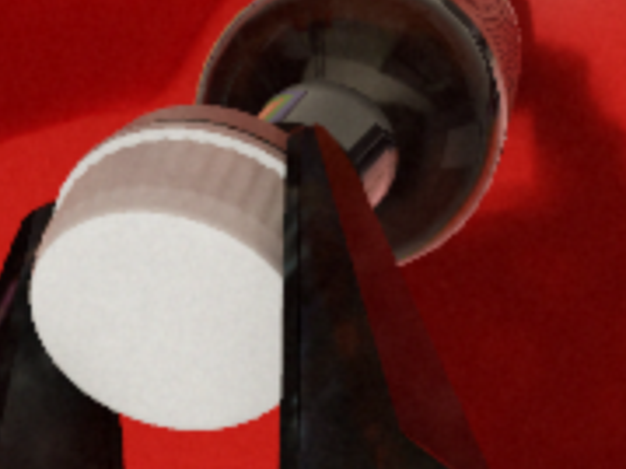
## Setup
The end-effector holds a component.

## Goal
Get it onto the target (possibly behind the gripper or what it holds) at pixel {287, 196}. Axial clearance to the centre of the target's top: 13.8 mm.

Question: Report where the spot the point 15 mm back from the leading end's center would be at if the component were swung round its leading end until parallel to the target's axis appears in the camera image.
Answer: (150, 278)

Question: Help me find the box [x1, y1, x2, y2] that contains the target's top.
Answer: [211, 121, 365, 268]

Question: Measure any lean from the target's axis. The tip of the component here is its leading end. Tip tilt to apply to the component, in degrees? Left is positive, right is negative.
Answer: -3°

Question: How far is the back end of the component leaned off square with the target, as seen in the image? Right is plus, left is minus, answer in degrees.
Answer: 3°

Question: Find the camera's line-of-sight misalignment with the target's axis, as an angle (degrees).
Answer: 22°

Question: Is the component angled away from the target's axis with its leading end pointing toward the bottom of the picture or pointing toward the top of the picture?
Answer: Up

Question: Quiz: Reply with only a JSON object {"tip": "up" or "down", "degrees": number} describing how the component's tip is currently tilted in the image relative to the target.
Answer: {"tip": "up", "degrees": 15}

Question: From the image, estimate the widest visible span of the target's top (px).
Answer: 158 px

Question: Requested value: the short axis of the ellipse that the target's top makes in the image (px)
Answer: 144 px

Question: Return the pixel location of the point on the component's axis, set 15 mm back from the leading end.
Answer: (165, 327)

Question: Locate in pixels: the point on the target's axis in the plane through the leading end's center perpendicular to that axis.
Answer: (248, 244)

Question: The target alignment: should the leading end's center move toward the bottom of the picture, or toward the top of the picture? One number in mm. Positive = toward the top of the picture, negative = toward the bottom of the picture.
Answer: -2.3

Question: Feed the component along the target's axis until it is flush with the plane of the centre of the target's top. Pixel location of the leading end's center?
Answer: (256, 170)

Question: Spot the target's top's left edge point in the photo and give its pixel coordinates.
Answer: (210, 190)

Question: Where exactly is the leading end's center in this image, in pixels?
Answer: (213, 215)

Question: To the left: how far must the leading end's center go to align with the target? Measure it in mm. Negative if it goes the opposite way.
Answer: -2.9

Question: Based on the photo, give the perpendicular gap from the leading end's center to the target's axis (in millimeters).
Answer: 3.7 mm
